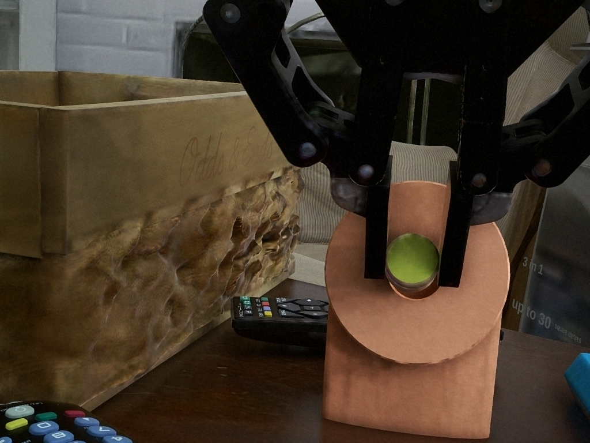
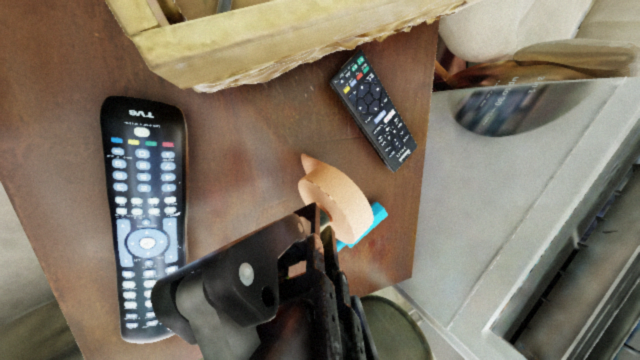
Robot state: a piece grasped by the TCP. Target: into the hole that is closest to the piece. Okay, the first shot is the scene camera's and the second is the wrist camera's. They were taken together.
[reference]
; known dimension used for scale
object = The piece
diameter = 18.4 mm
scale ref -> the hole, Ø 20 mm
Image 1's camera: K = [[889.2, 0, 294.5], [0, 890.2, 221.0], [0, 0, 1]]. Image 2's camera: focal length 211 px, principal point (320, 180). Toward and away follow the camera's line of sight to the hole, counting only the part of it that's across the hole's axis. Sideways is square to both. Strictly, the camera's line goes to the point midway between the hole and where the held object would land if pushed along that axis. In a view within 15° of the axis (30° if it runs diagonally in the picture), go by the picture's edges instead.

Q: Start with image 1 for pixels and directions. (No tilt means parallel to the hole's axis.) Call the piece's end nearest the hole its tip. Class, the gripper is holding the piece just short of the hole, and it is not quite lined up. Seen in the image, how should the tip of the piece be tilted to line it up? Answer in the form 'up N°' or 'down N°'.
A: up 7°
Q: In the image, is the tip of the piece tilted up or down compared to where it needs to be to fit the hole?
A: down
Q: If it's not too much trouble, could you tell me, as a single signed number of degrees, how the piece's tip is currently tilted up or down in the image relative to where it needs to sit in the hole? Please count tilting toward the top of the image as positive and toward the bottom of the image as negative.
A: -7°
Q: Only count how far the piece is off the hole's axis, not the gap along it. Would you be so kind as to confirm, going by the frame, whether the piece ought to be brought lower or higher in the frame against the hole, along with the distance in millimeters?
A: Lower, 2.0 mm
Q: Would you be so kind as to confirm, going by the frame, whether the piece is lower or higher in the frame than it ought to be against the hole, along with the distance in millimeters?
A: Higher, 2.0 mm
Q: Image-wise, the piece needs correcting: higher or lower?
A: Lower
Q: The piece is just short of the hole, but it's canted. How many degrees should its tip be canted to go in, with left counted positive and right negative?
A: -4°
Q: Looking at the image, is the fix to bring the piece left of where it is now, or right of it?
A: The fix is to bring it right.
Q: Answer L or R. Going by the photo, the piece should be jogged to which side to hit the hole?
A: R
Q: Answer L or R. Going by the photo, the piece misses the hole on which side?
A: L
